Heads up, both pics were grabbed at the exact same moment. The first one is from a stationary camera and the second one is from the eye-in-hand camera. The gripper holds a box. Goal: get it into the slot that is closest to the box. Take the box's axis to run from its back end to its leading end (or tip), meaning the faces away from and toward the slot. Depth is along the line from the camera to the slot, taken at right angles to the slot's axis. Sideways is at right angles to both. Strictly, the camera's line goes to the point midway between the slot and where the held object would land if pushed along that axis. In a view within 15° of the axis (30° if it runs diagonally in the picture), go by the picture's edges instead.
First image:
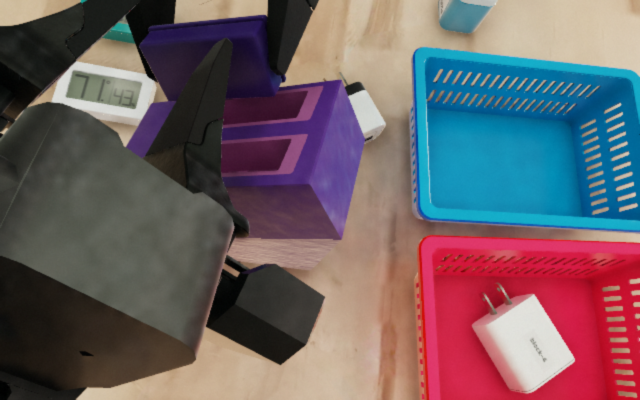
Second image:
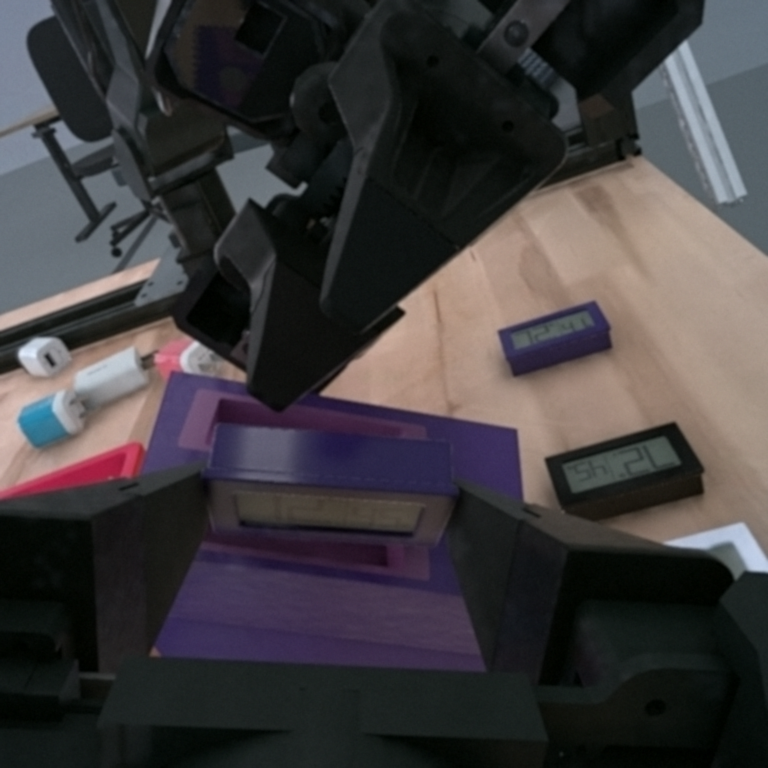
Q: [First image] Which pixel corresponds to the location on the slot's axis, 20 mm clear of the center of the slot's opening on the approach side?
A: [227, 77]

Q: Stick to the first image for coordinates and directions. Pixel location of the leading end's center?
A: [226, 92]

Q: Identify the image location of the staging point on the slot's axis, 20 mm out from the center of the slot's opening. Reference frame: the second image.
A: [308, 488]

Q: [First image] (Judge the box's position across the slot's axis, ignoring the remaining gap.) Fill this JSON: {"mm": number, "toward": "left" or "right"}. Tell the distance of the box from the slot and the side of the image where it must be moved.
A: {"mm": 4.1, "toward": "right"}

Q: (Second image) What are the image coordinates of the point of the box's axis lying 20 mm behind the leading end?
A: [331, 481]

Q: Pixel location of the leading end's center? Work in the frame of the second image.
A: [327, 514]

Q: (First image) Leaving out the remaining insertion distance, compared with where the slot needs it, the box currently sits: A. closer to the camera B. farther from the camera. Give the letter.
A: B

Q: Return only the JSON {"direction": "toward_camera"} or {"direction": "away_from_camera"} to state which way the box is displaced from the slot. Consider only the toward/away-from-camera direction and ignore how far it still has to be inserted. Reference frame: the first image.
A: {"direction": "away_from_camera"}

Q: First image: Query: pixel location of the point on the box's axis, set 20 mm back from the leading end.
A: [210, 54]

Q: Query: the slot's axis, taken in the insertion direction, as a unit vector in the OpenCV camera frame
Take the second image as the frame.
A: [-0.21, 0.62, 0.76]

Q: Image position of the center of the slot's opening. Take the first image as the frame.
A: [247, 109]

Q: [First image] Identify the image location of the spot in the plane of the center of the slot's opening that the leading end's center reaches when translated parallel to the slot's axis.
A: [236, 108]

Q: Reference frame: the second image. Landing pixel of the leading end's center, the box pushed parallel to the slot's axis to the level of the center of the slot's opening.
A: [321, 534]

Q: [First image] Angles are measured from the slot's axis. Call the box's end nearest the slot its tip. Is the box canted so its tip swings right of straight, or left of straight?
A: Left

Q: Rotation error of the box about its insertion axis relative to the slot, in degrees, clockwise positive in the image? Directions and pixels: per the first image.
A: -1.9

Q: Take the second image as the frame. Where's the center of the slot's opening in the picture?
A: [298, 525]

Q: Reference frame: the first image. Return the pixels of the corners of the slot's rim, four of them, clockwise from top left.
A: [202, 103], [308, 90], [299, 117], [189, 128]
